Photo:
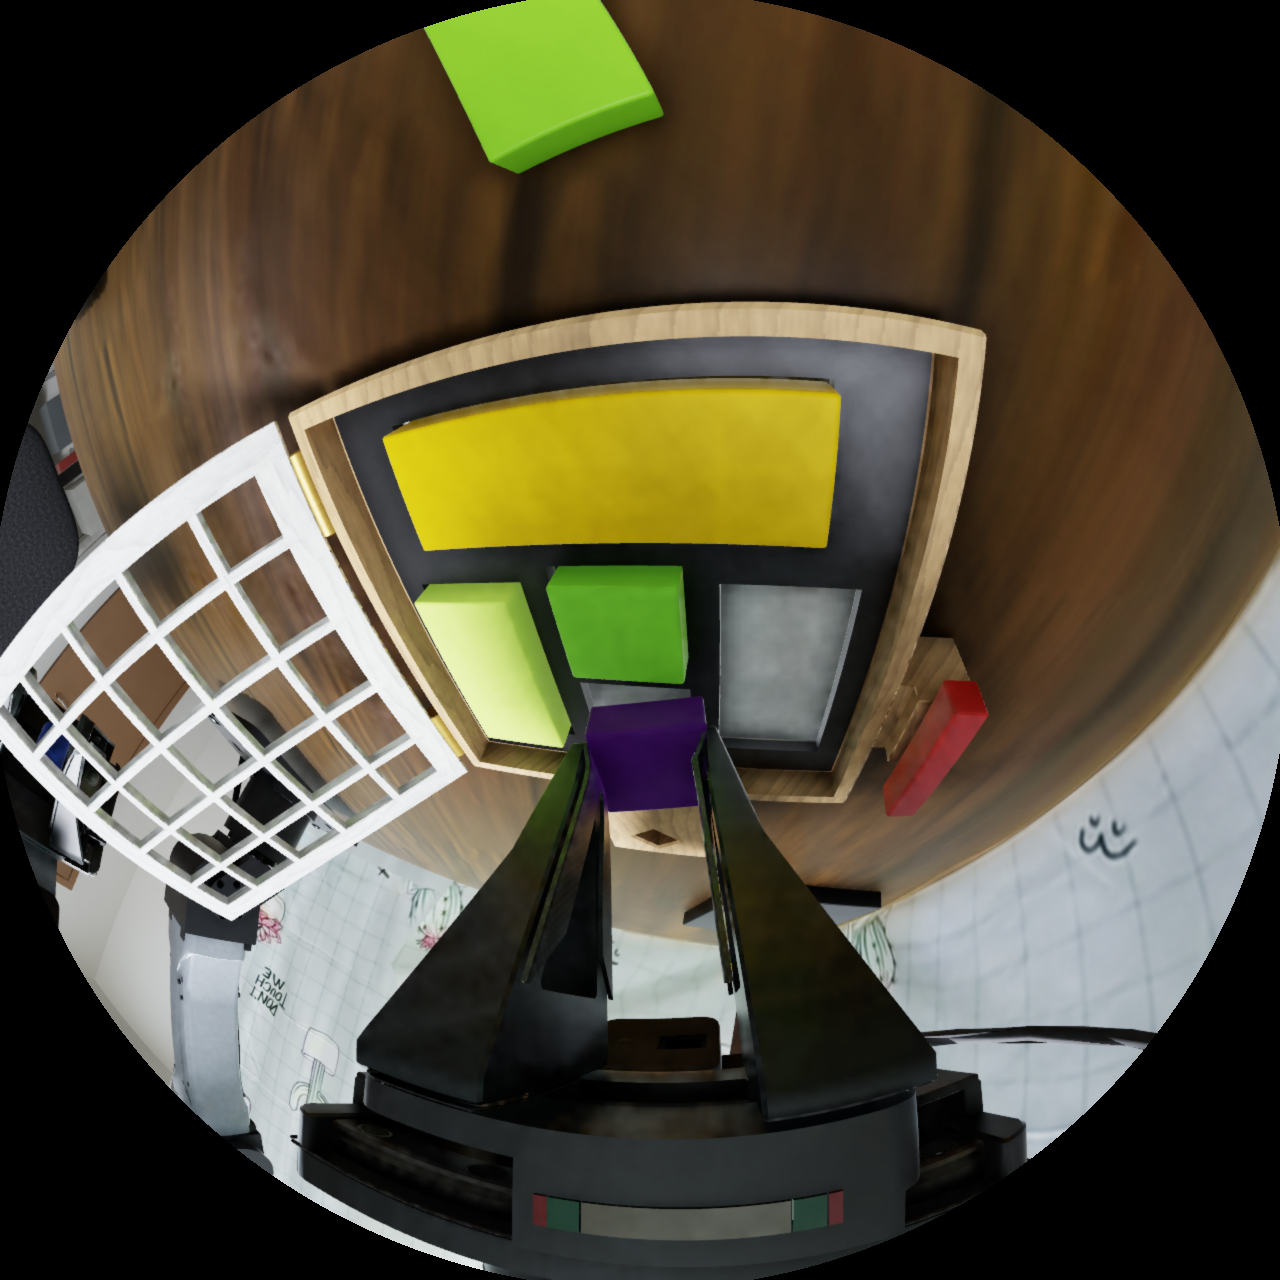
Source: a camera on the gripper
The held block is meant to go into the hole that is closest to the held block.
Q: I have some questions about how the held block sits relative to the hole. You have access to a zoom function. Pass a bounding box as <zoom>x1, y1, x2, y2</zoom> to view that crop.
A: <zoom>500, 560, 810, 870</zoom>
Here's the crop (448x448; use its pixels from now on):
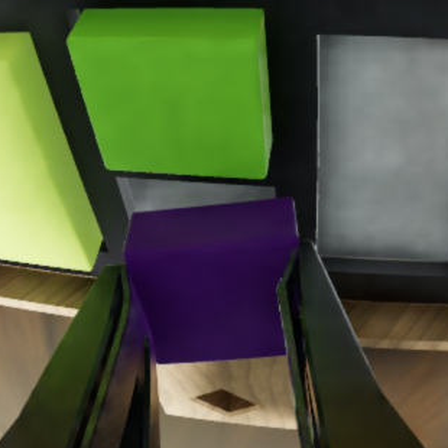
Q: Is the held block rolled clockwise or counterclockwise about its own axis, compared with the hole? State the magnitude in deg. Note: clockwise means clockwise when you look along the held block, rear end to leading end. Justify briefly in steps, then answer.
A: Across its leading end, its midline runs from (146, 270) to (298, 257)
Matched to the hole, that would run from (145, 267) to (299, 260)
So it's rolled about 4° counterclockwise
=> Counterclockwise, 4 deg
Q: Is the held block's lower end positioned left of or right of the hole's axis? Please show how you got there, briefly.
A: Leading end at (221, 264), hole at (202, 231)
Gap along the axis ≈ 11.4 mm
Pushed straight in, it lands at (232, 214)
Its miss has a component of 25.0 px right
Scale that way ≈ 5.21 px/mm
Offset = 25.0 / 5.21 = 4.8 mm
=> Right
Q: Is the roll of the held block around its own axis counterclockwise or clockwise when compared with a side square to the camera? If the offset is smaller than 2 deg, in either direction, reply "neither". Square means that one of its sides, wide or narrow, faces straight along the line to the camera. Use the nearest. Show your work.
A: Across its leading end, its midline runs from (146, 270) to (298, 257)
Square to the camera, that would run from (145, 261) to (298, 266)
So it's rolled about 9° counterclockwise
=> Counterclockwise
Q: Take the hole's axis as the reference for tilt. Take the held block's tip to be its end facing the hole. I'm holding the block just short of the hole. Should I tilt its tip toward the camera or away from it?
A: Toward the camera.
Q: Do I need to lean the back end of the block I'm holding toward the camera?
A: No.
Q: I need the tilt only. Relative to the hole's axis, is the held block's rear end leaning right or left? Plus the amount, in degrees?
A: Right, 6 deg
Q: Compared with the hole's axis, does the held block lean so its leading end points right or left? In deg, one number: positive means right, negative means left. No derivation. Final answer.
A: -6
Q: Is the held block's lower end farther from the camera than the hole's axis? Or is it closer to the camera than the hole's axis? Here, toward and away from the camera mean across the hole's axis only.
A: Closer
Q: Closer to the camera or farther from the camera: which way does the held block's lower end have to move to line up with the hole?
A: Farther
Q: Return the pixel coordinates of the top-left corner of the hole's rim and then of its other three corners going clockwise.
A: (114, 176), (275, 186), (280, 279), (144, 267)
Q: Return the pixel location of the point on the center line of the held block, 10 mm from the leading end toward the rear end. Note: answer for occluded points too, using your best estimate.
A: (220, 304)
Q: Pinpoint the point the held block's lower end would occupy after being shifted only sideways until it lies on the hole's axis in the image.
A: (191, 280)
